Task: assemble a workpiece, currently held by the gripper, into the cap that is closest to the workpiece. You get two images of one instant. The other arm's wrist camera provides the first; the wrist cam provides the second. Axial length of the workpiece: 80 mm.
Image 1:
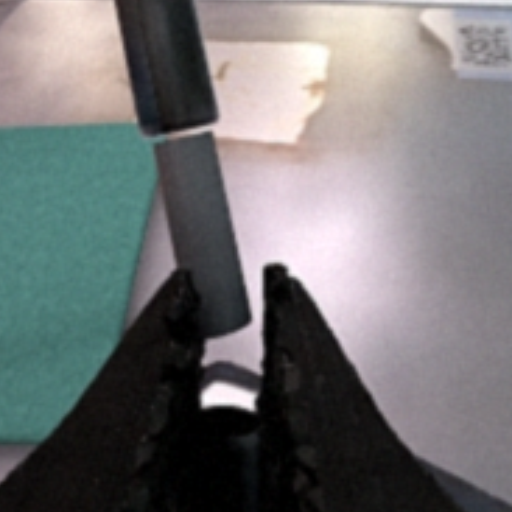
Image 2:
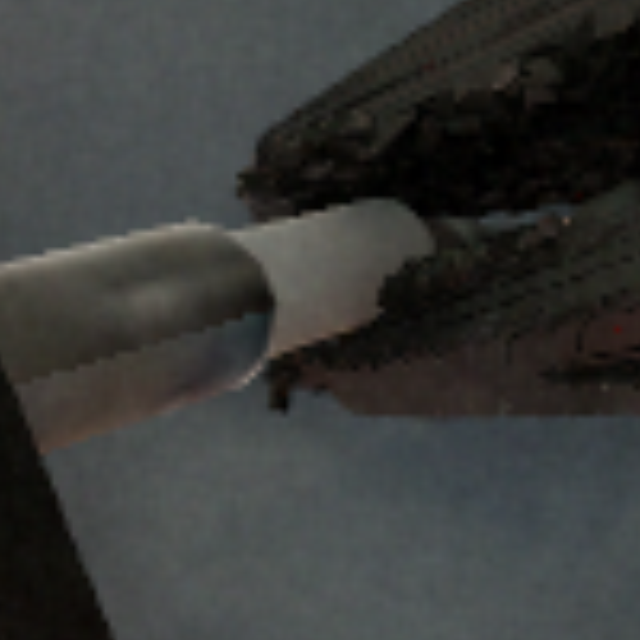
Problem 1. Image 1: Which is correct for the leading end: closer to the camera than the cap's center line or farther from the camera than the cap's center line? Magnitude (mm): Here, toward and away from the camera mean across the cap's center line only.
3.5 mm closer

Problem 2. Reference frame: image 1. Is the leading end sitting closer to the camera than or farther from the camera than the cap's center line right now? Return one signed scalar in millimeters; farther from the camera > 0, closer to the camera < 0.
-3.5

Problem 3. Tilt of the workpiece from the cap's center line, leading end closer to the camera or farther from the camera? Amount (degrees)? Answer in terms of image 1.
1.2 deg closer

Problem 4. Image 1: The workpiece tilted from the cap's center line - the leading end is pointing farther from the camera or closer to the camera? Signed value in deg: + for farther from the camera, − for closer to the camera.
-1.2

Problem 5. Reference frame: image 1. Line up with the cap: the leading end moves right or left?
Right

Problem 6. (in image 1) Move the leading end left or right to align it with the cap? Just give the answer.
Right

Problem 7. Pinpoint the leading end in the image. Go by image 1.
(221, 327)

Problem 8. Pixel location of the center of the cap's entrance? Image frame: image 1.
(225, 421)

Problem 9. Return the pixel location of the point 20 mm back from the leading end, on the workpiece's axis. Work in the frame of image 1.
(188, 163)

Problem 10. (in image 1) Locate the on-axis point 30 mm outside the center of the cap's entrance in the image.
(234, 172)

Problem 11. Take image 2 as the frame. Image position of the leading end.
(380, 257)

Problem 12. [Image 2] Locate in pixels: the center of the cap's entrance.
(422, 284)

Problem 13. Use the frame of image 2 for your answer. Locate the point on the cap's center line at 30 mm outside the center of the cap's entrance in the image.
(181, 232)

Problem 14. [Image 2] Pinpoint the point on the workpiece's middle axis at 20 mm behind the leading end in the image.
(237, 298)

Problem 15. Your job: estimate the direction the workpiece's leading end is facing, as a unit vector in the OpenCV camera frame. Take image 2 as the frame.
[0.62, -0.11, 0.78]

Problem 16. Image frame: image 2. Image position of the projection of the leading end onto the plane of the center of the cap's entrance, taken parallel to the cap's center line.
(467, 276)

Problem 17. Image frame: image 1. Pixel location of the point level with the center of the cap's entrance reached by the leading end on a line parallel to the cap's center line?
(216, 433)

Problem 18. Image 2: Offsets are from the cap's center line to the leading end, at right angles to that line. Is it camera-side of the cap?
Yes.

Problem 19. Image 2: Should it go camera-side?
No.

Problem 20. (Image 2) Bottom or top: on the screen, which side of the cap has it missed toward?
top

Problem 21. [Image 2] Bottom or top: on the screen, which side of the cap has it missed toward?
top
